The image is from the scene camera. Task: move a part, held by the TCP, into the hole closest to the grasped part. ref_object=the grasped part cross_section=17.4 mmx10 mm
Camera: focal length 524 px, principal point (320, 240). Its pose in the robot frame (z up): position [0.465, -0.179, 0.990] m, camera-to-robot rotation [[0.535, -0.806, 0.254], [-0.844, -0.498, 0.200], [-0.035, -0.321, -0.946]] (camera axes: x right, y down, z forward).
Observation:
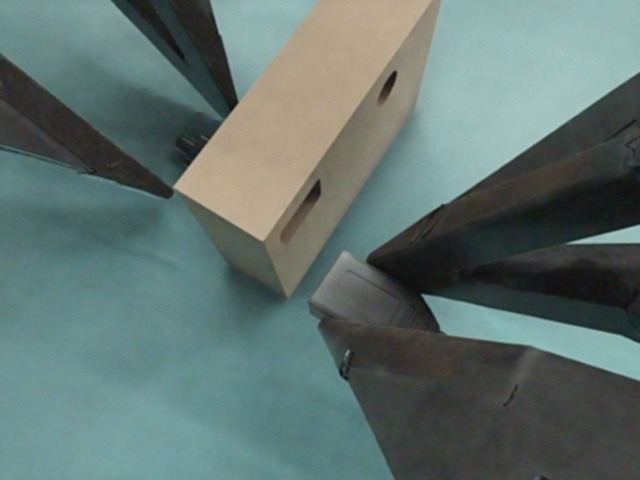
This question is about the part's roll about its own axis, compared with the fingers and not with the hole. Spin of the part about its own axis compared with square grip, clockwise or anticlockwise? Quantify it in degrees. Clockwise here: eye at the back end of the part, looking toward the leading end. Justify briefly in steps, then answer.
Across its leading end, its midline runs from (306, 307) to (342, 255)
Square in the fingers, that would run from (306, 308) to (342, 255)
So it's rolled about 1° clockwise
=> clockwise, 1°
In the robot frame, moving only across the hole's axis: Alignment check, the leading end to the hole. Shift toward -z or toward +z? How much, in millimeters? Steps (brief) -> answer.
Move toward the bottom of the picture ≈ -11.9 mm, along [-0.97, 0.00, -0.24]
Move further from the camera ≈ -0.1 mm, along [0.24, 0.00, -0.97]
z: -11.9 × -0.24 + -0.1 × -0.97 = 3.0 mm
=> +z, 3.0 mm
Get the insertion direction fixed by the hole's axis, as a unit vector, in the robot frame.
[0.00, 1.00, 0.00]
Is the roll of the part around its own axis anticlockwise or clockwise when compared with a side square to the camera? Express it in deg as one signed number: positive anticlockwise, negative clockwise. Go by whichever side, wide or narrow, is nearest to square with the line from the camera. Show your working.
Across its leading end, its midline runs from (306, 307) to (342, 255)
Square to the camera, that would run from (308, 310) to (341, 252)
So it's rolled about 18° clockwise
=> -18
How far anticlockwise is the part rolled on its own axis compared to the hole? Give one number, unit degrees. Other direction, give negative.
-7
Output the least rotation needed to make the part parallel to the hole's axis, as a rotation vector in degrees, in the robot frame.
[4, 0, 0]
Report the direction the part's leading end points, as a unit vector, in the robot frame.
[0.00, 1.00, -0.07]
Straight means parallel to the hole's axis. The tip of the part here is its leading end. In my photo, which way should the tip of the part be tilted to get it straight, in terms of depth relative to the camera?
Toward the camera
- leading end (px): (325, 281)
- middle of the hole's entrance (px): (301, 214)
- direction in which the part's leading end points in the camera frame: [-0.84, -0.47, 0.27]
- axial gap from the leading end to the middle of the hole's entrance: 14.7 mm
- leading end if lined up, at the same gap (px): (348, 241)
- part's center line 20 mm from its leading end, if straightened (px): (391, 321)
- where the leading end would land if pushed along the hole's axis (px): (278, 252)
